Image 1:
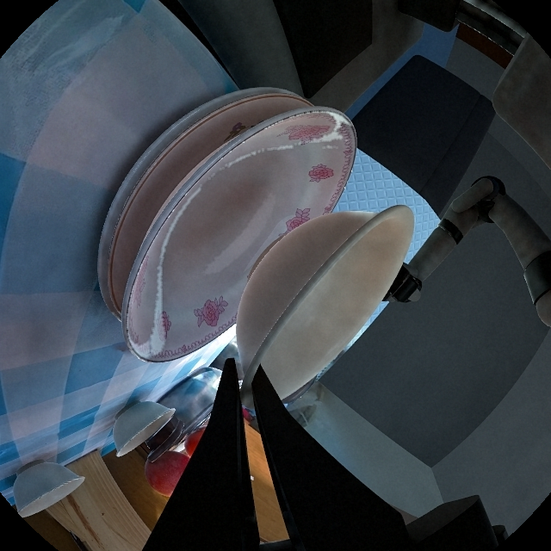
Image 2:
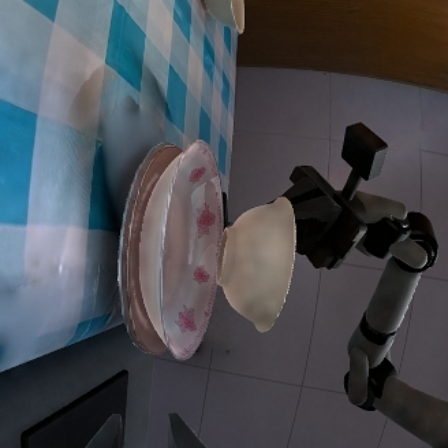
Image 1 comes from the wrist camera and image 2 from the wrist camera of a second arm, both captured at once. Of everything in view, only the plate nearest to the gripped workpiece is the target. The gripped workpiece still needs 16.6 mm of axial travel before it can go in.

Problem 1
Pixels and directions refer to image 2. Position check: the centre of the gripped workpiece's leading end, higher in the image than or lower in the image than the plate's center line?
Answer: lower
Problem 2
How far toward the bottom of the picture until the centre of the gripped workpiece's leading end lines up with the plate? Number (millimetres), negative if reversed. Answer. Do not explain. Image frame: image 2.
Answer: -3
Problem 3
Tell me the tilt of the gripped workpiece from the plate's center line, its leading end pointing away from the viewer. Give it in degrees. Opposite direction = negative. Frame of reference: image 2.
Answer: -19
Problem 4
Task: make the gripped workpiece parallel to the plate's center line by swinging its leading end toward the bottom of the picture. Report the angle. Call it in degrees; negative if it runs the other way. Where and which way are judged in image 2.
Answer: 3
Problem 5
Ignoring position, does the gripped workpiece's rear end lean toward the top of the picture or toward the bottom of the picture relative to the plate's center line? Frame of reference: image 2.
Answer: down
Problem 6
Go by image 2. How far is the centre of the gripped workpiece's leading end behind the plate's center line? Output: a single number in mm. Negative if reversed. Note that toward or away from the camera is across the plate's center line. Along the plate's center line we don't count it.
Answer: 9
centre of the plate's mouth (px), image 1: [262, 257]
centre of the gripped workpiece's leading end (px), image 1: [282, 270]
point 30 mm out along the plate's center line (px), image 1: [300, 290]
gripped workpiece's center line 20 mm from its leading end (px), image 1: [309, 292]
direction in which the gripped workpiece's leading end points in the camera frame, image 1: [-0.65, -0.56, 0.52]
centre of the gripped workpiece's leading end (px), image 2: [221, 255]
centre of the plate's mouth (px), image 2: [200, 249]
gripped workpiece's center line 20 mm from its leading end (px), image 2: [245, 259]
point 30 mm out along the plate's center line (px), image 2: [236, 253]
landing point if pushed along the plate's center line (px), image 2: [202, 253]
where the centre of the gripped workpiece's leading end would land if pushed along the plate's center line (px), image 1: [260, 251]
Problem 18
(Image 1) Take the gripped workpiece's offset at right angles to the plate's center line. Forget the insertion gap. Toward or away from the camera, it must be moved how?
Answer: Away from the camera
